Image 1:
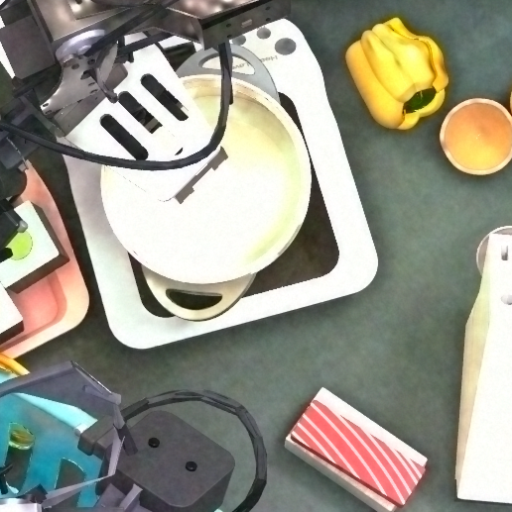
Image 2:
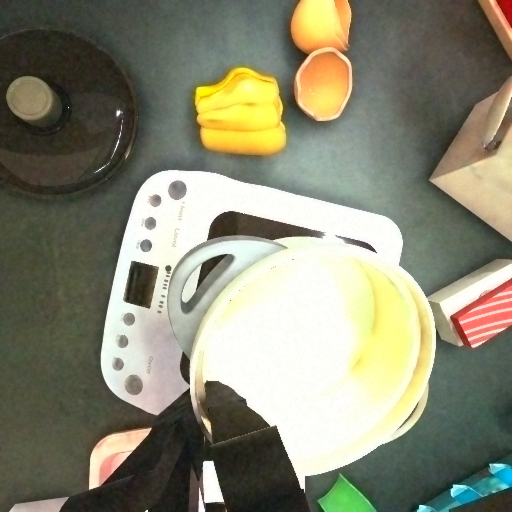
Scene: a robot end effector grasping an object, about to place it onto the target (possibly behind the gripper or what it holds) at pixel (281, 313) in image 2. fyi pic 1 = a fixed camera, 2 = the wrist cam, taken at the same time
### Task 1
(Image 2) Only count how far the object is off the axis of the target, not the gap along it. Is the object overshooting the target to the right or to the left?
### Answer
left
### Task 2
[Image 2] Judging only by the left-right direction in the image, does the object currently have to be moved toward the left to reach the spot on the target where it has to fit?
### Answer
No
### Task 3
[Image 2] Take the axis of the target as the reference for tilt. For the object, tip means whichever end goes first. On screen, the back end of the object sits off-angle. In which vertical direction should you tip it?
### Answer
Up
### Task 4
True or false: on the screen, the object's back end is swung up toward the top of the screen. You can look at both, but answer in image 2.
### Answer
False
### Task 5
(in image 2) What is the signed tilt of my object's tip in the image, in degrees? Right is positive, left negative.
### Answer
-6°
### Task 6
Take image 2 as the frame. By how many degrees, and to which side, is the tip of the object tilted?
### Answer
6° to the left
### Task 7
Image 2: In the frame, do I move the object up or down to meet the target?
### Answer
down
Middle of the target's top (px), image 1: (218, 201)
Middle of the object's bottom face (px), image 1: (220, 190)
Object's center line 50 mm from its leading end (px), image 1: (206, 179)
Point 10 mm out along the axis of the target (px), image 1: (219, 195)
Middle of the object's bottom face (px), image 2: (285, 317)
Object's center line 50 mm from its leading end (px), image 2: (316, 364)
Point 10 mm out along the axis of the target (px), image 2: (284, 316)
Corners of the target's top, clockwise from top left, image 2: (196, 168), (409, 219), (360, 448), (143, 414)
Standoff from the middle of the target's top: 16 mm
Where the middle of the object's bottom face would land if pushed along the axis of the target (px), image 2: (280, 312)
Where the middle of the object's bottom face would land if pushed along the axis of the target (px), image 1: (219, 199)
